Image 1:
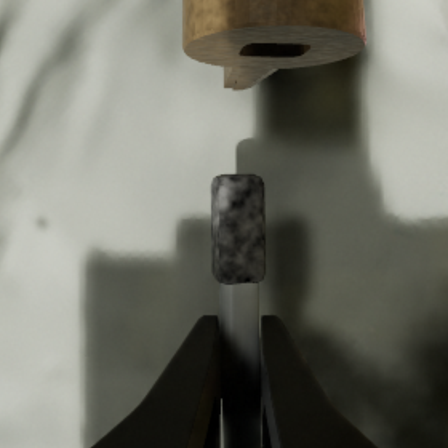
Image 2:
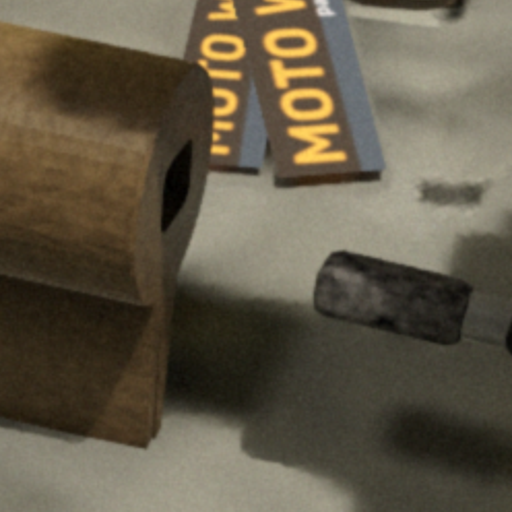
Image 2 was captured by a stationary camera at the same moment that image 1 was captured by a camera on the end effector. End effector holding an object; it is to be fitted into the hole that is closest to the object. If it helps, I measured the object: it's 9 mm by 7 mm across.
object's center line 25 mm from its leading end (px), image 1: (239, 309)
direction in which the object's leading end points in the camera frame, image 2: [-0.97, -0.22, 0.09]
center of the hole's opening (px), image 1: (274, 50)
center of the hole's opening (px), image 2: (177, 185)

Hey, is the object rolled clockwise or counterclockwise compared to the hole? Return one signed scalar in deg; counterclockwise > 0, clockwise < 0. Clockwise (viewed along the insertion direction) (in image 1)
-9
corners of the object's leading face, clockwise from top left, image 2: (330, 244), (322, 290), (307, 315), (315, 267)

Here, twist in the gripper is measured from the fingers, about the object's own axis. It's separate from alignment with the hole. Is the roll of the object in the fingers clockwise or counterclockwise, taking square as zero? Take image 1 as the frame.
clockwise

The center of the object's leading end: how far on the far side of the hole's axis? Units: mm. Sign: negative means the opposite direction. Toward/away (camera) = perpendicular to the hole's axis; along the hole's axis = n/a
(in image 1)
4

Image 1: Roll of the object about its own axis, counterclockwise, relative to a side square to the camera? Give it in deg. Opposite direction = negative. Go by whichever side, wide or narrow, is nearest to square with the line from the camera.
-18
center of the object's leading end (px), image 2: (319, 279)

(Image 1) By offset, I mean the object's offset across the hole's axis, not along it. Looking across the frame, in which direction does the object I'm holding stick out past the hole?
To the left.
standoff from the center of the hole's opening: 22 mm
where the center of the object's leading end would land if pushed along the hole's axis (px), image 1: (234, 56)
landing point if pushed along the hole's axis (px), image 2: (158, 243)

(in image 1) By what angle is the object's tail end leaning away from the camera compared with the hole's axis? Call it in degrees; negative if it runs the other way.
1
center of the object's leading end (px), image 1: (237, 174)
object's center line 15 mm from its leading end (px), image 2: (431, 306)

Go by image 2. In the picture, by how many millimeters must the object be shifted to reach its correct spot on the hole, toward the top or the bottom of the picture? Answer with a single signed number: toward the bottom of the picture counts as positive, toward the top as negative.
-8 mm
